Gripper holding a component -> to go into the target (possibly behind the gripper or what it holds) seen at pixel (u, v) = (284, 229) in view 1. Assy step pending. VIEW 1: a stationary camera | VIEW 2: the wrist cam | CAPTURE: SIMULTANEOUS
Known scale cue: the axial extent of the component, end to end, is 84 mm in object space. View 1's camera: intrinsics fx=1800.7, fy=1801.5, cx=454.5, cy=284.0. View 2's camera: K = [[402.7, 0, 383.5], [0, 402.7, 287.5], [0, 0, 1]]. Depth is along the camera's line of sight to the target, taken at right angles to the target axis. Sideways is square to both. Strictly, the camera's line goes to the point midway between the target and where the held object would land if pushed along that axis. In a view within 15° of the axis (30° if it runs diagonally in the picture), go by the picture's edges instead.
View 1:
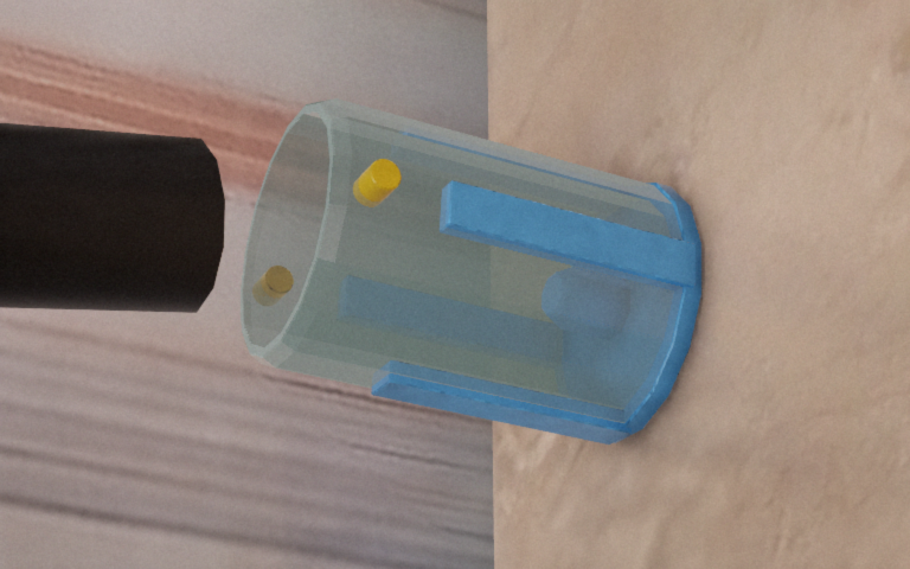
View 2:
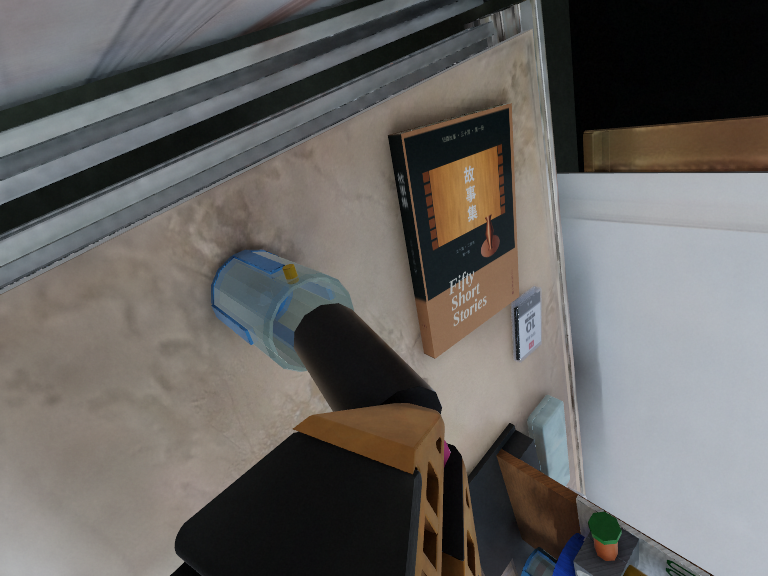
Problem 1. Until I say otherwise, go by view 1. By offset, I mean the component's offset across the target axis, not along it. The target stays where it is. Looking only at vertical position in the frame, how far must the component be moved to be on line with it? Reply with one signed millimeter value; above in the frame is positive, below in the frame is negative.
+3.6 mm
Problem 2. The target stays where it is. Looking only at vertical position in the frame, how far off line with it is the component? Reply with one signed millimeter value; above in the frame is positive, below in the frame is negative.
-3.6 mm
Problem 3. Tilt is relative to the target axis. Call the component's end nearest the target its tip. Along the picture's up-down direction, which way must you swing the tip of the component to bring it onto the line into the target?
Downward
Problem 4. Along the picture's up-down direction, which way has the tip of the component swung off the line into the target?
Upward
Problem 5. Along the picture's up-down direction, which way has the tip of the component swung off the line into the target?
Upward
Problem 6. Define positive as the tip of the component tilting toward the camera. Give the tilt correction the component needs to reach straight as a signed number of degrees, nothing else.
9
